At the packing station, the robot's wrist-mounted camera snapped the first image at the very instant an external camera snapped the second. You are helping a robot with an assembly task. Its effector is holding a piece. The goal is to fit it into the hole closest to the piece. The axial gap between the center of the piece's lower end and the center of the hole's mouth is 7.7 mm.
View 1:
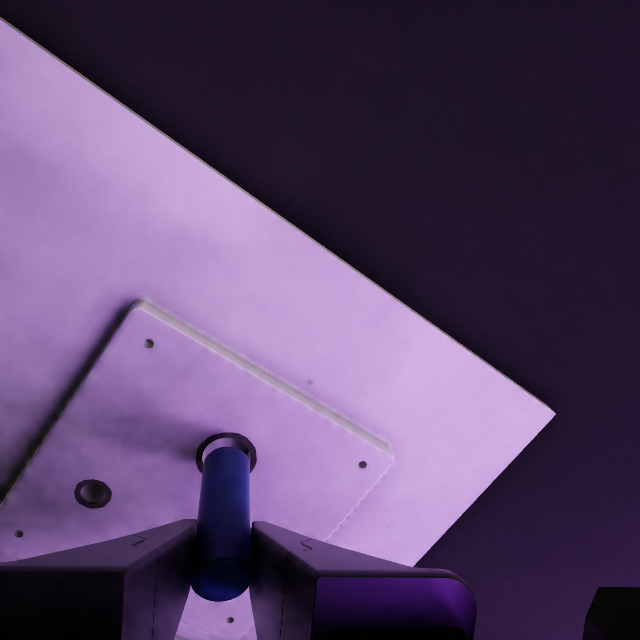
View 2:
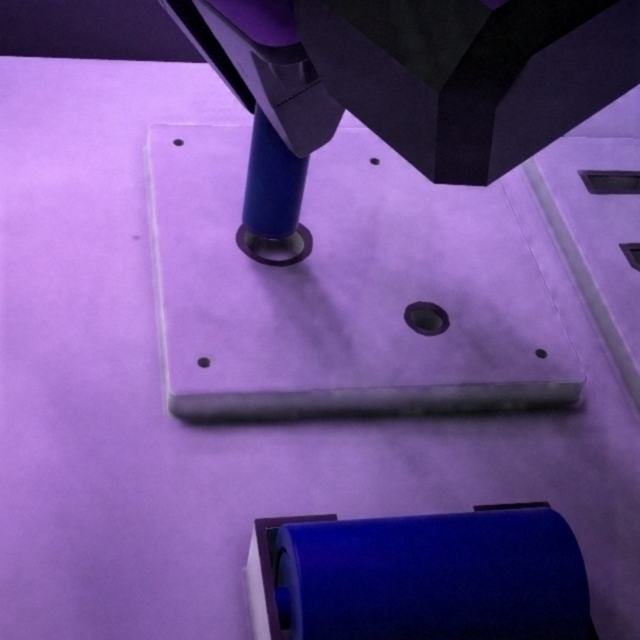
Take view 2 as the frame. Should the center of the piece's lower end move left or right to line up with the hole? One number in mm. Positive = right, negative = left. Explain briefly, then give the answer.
Leading end at (269, 222), hole at (274, 239)
Gap along the axis ≈ 7.7 mm
Pushed straight in, it lands at (266, 242)
Its miss has a component of 7.4 px left
Scale that way ≈ 3.54 px/mm
Offset = 7.4 / 3.54 = 2.1 mm
Final answer: 2.1

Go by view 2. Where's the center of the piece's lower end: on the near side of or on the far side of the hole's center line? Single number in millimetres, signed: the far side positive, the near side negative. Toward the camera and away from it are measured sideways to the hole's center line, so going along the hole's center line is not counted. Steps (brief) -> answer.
View 2: leading end at (269, 222), hole at (274, 239)
View 1: leading end at (226, 464), hole at (226, 458)
Let g be the gap along the axis, d the offset away from view 2's camera, and s the offset to the right in view 2
s ≈ -2.1 mm
In view 2 it looks 4.7 mm out along the axis: 0.75 g + 0.66 d = 4.7
In view 1 it looks 0.2 mm across the axis (right is positive): 0.73 d - 0.69 s = 0.2
Solving: g = 7.8 mm, d = -1.7 mm
Final answer: -1.7

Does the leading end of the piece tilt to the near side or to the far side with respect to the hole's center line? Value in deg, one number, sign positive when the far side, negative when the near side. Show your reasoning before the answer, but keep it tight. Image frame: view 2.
Leading end at (269, 222)
20 mm back along its center line: (278, 163)
If it were straight, that would be at (278, 164)
The difference has a component of 0.7 px to the far side
At about 2.31 px/mm, that's 0.7 / 2.31 = 0.3 mm
Its rear end leans asin(0.3 / 20) = 1° that way, so its leading end points to the near side
Final answer: -1

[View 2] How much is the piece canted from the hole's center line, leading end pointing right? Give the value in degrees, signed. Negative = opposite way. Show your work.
Leading end at (269, 222)
20 mm back along its center line: (278, 163)
If it were straight, that would be at (278, 164)
The difference has a component of 0.5 px right
At about 3.8 px/mm, that's 0.5 / 3.8 = 0.1 mm
Its rear end leans asin(0.1 / 20) = 0° that way
Final answer: 0

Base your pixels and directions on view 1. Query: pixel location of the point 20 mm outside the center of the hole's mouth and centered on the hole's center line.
(224, 494)

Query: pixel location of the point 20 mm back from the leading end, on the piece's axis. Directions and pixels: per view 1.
(224, 504)

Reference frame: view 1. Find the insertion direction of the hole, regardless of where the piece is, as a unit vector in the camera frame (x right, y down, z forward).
[-0.13, -0.36, 0.92]

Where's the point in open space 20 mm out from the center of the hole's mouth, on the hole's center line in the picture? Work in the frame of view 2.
(283, 184)

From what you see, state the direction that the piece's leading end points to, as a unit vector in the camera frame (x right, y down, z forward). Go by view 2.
[-0.15, 0.70, 0.70]

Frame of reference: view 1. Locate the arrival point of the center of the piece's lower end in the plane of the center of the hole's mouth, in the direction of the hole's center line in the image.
(227, 451)
